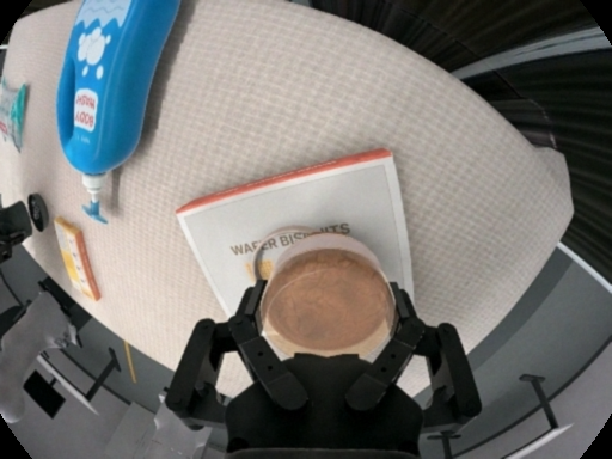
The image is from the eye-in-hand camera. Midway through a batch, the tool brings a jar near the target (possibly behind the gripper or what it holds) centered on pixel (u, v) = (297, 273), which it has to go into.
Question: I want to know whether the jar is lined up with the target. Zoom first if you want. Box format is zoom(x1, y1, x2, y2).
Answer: zoom(160, 169, 450, 459)
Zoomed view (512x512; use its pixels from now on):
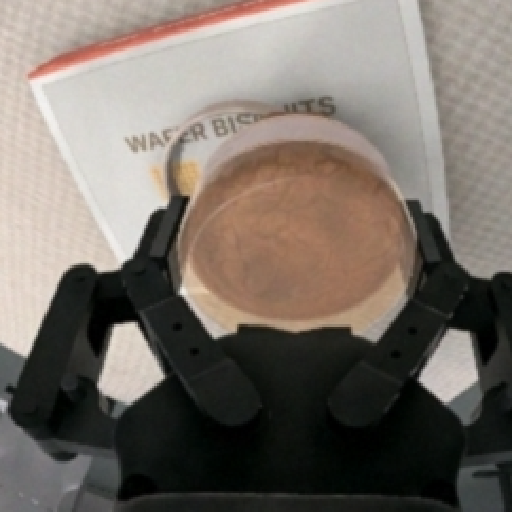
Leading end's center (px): (295, 187)
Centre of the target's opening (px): (242, 185)
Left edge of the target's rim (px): (165, 170)
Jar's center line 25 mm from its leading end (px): (295, 216)
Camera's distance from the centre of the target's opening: 21.3 cm
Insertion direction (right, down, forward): [0.12, -0.41, 0.91]
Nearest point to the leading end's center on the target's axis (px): (239, 196)
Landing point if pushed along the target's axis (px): (296, 177)
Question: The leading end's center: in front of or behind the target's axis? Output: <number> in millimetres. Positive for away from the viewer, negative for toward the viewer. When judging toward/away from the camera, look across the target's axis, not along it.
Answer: -10.1
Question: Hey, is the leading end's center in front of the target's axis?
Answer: Yes
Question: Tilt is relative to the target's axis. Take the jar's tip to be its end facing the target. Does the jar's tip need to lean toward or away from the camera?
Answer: It needs to lean toward the camera.
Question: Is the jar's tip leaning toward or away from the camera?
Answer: It's leaning away from the camera.
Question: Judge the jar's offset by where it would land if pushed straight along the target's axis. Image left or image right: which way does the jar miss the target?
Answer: Image right
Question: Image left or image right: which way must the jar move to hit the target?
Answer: Image left
